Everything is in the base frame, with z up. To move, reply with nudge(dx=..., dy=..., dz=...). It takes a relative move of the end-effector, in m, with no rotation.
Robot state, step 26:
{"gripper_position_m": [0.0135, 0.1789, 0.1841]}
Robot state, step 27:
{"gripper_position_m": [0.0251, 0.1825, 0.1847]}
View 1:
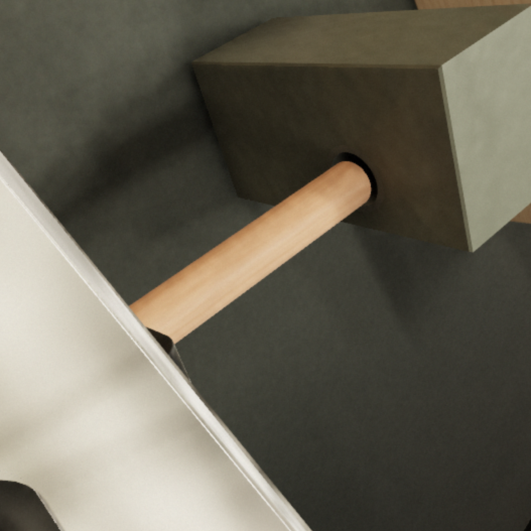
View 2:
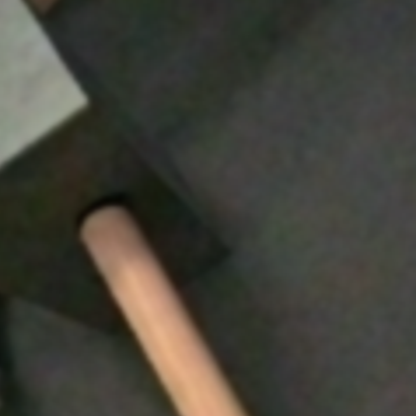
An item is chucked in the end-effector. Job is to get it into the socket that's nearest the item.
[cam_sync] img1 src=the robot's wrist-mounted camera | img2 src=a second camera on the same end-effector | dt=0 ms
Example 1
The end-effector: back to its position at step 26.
nudge(dx=-0.0116, dy=-0.0036, dz=-0.0006)
